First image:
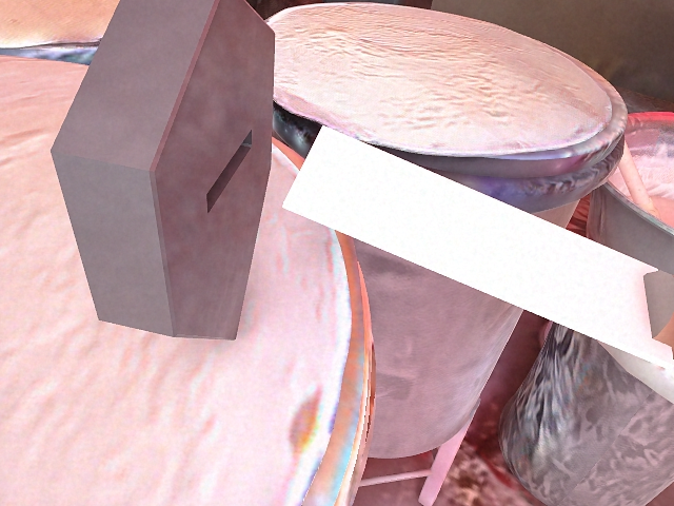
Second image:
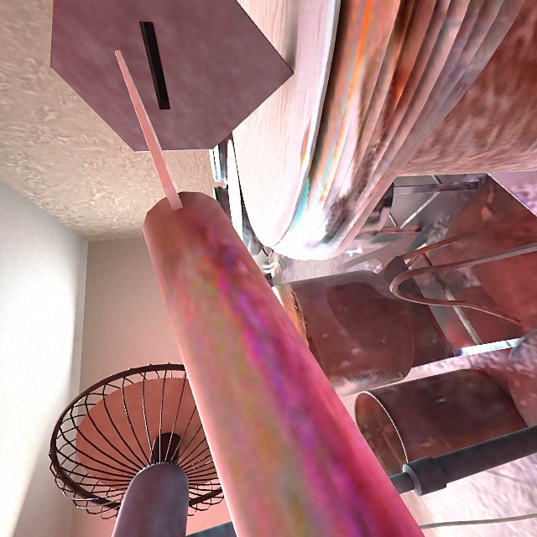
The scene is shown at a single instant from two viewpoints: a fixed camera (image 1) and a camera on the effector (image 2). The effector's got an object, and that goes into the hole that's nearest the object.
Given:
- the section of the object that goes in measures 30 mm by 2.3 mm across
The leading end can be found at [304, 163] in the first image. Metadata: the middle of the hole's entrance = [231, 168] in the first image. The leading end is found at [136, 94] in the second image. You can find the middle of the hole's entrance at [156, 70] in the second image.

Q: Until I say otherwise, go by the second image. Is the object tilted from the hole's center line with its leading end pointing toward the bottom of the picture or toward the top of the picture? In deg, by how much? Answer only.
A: up, 3°
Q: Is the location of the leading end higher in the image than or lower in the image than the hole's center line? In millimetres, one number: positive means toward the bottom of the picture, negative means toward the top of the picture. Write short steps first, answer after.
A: Leading end at [136, 94], hole at [156, 70]
Gap along the axis ≈ 19.7 mm
Pushed straight in, it lands at [140, 81]
Its miss has a component of 10.5 px toward the bottom of the picture
Scale that way ≈ 2.67 px/mm
Offset = 10.5 / 2.67 = 3.9 mm
=> 3.9
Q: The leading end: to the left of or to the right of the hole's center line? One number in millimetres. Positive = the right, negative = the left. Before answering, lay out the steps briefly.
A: Leading end at [136, 94], hole at [156, 70]
Gap along the axis ≈ 19.7 mm
Pushed straight in, it lands at [140, 81]
Its miss has a component of 19.1 px to the left
Scale that way ≈ 2.17 px/mm
Offset = 19.1 / 2.17 = 8.8 mm
=> -8.8
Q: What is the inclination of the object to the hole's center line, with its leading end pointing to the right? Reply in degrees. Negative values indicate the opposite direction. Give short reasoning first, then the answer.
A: Leading end at [136, 94]
50 mm back along its center line: [160, 148]
If it were straight, that would be at [119, 146]
The difference has a component of 37.6 px to the right
At about 3.28 px/mm, that's 37.6 / 3.28 = 11.5 mm
Its back end leans asin(11.5 / 50) = 13° that way, so its leading end points to the left
=> -13
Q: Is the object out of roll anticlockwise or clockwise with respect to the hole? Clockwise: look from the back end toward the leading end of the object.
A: anticlockwise
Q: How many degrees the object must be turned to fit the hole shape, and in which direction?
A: 9° clockwise
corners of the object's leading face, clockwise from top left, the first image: [323, 124], [321, 130], [281, 207], [283, 201]
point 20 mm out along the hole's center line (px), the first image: [307, 183]
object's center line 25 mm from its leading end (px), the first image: [399, 205]
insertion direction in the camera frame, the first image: [-0.98, -0.21, 0.07]
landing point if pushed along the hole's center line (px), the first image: [224, 147]
